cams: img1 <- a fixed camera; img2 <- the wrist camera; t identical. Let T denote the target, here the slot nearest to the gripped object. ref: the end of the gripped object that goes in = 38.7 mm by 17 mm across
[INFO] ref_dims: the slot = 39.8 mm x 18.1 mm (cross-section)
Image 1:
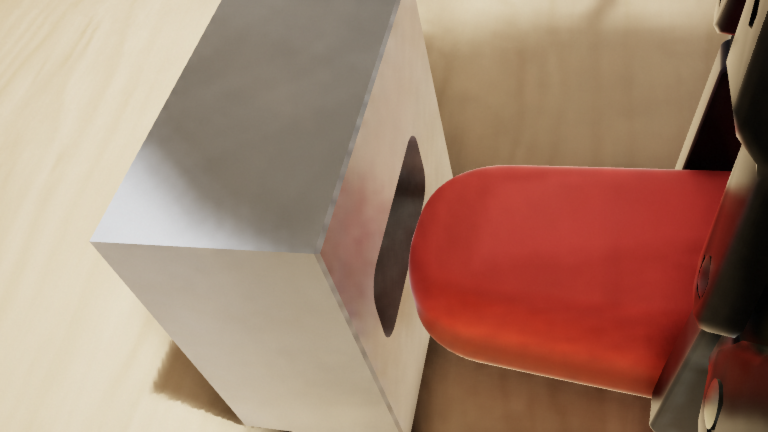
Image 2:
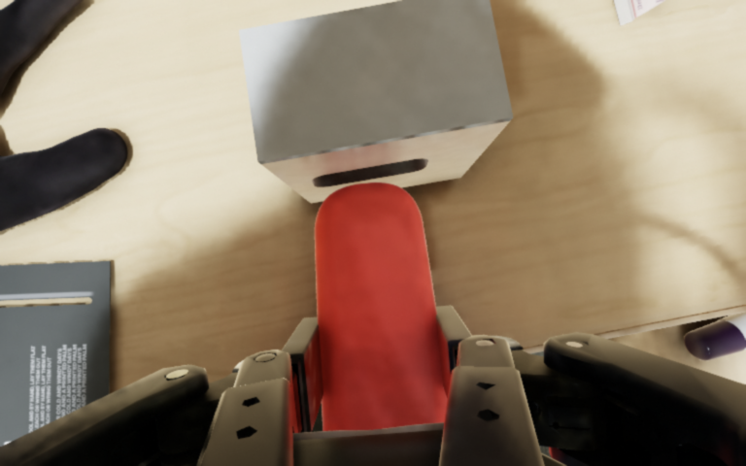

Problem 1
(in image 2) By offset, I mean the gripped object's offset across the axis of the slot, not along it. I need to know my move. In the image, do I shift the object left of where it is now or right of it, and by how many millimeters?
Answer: Right of it, 2.3 mm

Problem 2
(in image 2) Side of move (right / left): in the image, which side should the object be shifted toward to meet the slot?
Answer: Right

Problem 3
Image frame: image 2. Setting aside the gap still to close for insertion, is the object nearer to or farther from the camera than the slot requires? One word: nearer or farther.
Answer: farther

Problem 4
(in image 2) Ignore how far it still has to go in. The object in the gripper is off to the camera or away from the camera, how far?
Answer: Away from the camera, 2.4 mm.

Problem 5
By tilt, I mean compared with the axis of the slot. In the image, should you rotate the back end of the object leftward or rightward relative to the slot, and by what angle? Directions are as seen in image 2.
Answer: Rightward, 4°

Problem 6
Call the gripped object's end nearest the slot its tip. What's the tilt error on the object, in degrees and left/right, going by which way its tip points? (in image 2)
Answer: 4° right
